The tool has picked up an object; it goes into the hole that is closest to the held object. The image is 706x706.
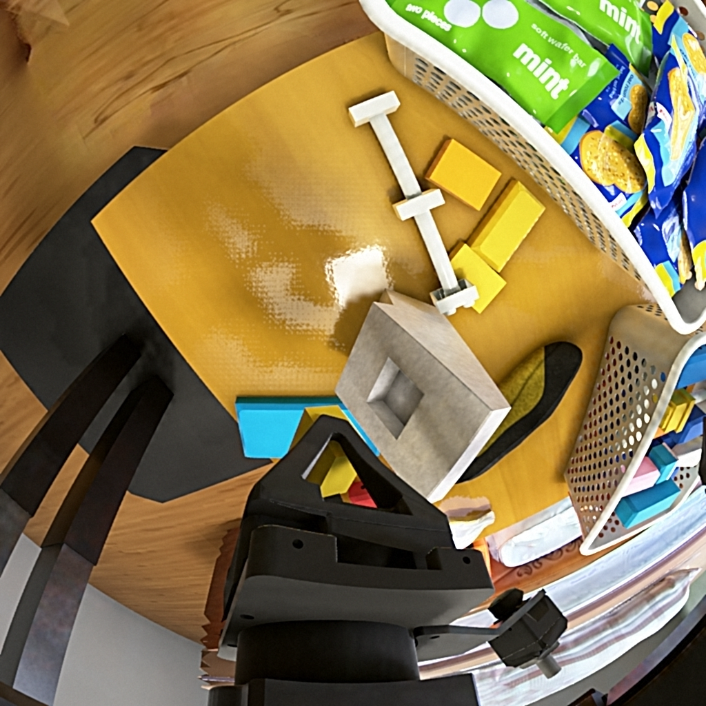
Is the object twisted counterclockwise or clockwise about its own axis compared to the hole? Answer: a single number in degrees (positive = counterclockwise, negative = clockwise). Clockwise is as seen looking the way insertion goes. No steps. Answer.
-1
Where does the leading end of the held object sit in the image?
[348, 448]
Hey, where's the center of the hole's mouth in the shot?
[392, 398]
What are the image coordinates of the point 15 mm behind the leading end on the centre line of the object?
[324, 452]
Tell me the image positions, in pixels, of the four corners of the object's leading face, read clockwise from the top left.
[345, 411], [373, 449], [352, 484], [328, 447]
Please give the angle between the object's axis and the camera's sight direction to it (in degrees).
54°
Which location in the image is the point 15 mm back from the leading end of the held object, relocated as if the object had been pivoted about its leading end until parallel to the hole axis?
[324, 451]
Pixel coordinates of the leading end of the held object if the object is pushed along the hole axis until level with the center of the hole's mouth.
[395, 440]
